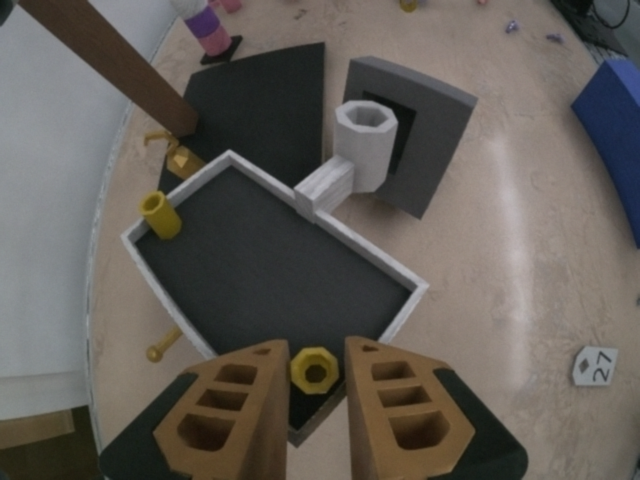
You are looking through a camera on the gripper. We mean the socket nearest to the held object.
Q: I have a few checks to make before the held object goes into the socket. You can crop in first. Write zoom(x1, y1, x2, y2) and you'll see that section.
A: zoom(190, 10, 510, 330)
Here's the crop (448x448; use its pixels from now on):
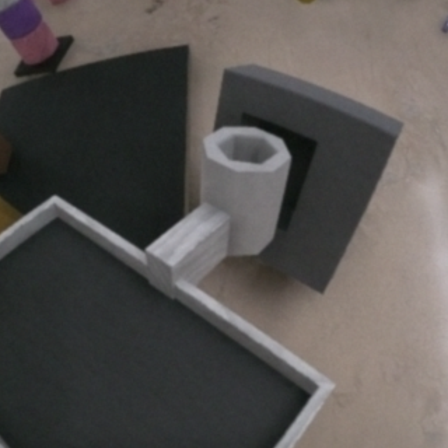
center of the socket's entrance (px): (266, 173)
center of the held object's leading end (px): (261, 175)
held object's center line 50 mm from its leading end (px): (182, 239)
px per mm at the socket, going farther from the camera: 2.0
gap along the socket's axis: 5.2 mm
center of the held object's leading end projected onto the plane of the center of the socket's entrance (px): (266, 172)

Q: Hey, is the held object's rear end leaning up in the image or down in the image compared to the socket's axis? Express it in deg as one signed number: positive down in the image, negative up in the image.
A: 1

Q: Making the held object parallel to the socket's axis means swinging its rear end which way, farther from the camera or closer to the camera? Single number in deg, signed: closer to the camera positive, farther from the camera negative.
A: 12

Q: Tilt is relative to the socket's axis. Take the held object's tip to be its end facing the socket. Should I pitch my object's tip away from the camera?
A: Yes.

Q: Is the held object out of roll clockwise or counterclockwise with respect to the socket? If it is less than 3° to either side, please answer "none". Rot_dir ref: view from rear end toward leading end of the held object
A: none

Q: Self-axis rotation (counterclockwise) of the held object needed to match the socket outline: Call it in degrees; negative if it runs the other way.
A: -1
